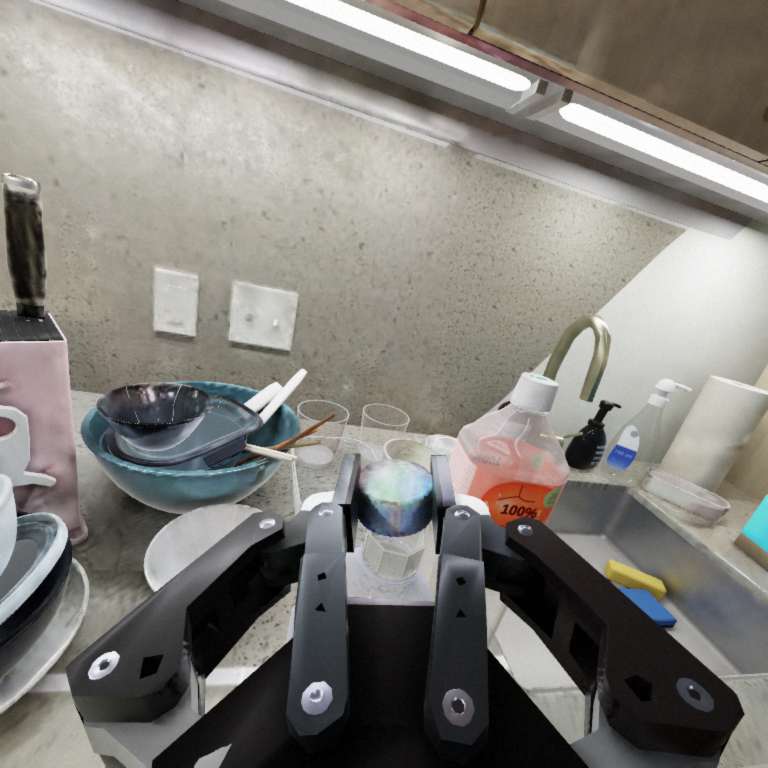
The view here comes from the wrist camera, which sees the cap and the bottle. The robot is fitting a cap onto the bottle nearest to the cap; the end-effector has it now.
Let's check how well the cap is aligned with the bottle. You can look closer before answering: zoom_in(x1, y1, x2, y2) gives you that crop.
zoom_in(330, 470, 480, 620)
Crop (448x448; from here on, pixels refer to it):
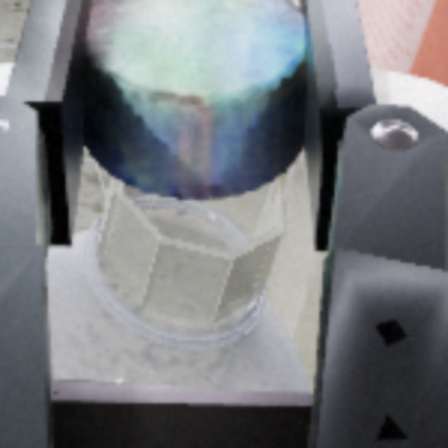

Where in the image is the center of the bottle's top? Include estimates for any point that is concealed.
(199, 186)

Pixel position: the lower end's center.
(193, 119)

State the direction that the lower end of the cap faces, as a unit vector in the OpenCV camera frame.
[-0.01, 0.95, 0.32]

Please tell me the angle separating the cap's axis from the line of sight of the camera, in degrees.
52°

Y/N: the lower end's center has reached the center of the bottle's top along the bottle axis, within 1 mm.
No

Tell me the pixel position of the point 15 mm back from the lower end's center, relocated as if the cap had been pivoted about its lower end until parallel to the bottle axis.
(218, 34)

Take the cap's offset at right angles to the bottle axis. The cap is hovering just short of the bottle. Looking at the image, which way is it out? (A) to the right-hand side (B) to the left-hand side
B

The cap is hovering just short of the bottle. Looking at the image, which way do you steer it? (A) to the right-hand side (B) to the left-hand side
A

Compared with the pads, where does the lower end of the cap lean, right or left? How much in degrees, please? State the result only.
Left, 1°

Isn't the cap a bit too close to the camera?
Yes

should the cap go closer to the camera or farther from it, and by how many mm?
farther from the camera, 5 mm

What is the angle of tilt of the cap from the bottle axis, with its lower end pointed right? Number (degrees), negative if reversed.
13

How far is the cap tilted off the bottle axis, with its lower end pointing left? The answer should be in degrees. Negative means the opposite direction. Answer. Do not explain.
-13
